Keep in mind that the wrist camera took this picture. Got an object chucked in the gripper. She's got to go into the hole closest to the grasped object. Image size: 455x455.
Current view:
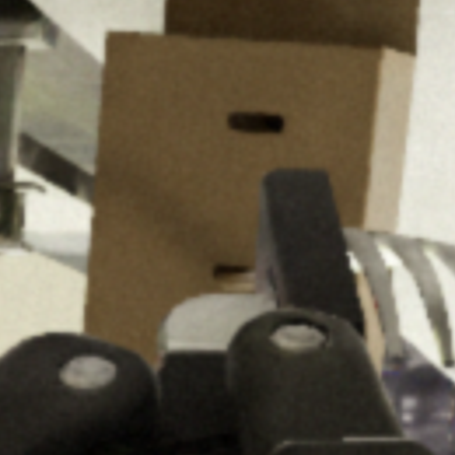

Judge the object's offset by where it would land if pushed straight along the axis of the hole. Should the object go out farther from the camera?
No

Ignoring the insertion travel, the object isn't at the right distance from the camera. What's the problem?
It's too far from the camera.

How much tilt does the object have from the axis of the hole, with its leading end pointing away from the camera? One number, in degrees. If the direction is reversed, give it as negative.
24

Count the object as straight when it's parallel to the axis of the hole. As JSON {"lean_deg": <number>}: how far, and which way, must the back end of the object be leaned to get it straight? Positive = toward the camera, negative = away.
{"lean_deg": -24}
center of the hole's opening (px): [240, 276]
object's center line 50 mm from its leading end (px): [264, 277]
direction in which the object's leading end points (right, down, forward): [-0.02, 0.01, 1.00]
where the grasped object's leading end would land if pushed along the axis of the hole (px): [236, 286]
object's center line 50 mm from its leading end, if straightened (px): [162, 310]
